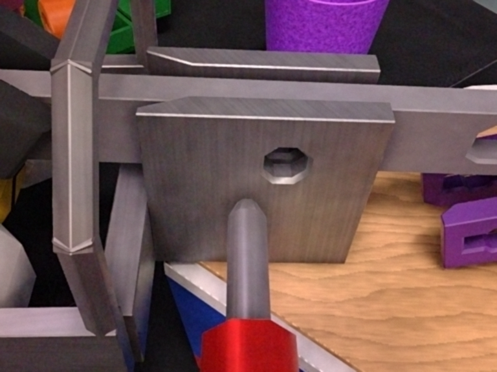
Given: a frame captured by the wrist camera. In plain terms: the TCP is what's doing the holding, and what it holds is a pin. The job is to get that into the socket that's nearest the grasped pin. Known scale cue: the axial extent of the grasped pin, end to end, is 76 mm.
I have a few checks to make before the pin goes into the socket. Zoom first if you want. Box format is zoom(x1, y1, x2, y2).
zoom(130, 90, 350, 310)
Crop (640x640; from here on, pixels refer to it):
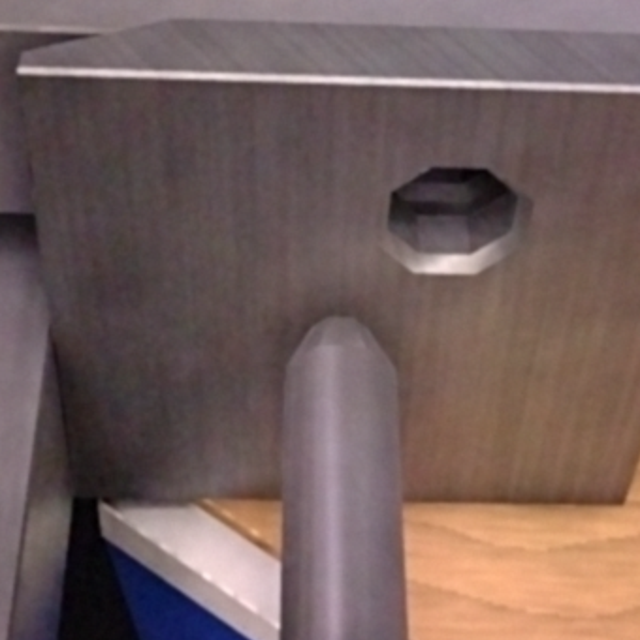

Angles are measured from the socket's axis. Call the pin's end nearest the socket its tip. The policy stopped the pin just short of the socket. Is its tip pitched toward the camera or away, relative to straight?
Its tip is pitched away from the camera.

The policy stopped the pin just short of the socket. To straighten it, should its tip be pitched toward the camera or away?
Its tip should be pitched toward the camera.

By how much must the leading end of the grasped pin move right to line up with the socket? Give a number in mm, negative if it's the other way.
8.8

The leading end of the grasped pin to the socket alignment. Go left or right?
Right

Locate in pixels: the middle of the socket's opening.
(453, 221)

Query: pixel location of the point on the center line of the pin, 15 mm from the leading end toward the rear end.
(341, 492)

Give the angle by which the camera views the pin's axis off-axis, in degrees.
47

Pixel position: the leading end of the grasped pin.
(339, 333)

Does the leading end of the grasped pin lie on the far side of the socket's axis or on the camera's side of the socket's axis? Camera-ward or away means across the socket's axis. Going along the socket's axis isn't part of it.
Far side

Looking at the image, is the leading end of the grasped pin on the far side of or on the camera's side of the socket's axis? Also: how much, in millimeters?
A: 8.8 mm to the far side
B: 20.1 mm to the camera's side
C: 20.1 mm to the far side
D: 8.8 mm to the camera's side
A

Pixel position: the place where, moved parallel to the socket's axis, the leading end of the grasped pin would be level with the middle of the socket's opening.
(338, 303)

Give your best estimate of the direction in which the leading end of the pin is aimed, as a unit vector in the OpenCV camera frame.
[-0.01, -0.70, 0.71]
